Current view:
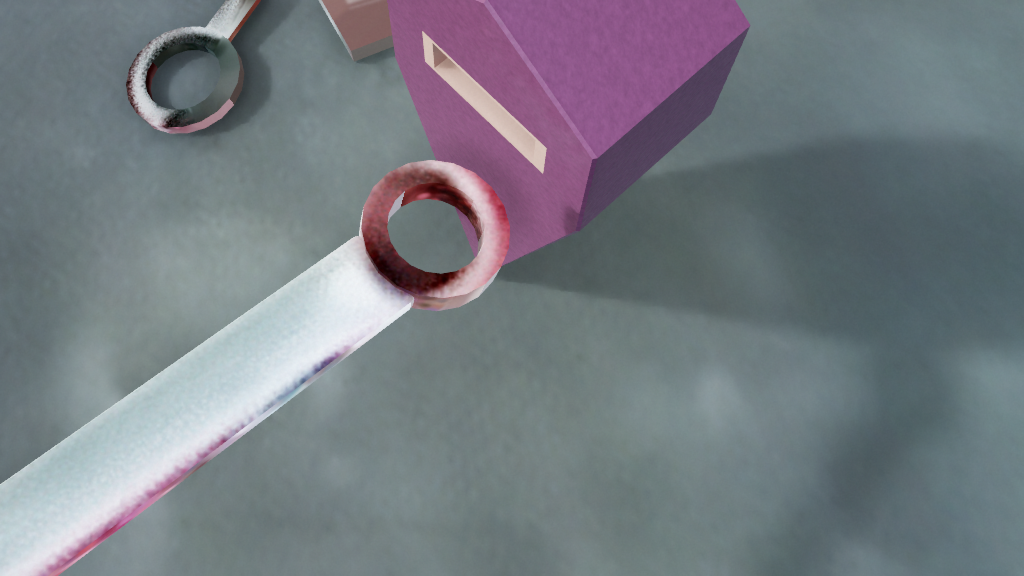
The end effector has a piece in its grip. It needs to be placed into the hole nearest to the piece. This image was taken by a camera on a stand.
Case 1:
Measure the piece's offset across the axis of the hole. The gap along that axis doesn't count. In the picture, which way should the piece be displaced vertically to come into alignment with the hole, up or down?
Up

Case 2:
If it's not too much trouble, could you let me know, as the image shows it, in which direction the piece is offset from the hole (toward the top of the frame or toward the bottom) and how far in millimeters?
Toward the bottom of the frame, 12.3 mm

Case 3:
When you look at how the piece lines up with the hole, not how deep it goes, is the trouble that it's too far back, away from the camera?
No

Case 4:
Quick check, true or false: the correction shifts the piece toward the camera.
False

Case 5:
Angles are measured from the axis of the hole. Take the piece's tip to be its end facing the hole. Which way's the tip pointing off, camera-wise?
Away from the camera.

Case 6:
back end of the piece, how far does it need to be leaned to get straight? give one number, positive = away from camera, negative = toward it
+8°

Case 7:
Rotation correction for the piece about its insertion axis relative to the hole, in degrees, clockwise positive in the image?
-7

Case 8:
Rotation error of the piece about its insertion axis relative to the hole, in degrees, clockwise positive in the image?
+7

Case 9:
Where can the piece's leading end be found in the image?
[487, 195]

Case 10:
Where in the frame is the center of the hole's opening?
[483, 102]

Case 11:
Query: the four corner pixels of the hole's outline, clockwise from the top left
[432, 42], [535, 140], [533, 162], [434, 68]

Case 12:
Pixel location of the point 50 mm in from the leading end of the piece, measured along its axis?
[233, 382]

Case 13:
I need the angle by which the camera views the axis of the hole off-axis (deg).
70°

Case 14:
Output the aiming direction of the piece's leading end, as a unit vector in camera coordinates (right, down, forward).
[0.72, -0.57, 0.39]

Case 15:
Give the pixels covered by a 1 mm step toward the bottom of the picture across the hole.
5.9

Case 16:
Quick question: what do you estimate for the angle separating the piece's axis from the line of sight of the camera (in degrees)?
65°

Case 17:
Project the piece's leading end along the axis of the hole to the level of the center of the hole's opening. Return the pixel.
[540, 150]

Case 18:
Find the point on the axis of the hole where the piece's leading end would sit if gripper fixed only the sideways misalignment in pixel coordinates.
[430, 145]
